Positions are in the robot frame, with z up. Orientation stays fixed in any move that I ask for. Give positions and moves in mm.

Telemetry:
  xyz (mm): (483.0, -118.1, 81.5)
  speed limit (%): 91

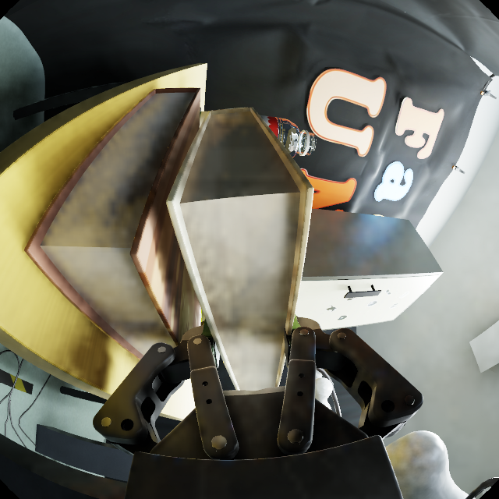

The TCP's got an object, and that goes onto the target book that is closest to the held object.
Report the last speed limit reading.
91%
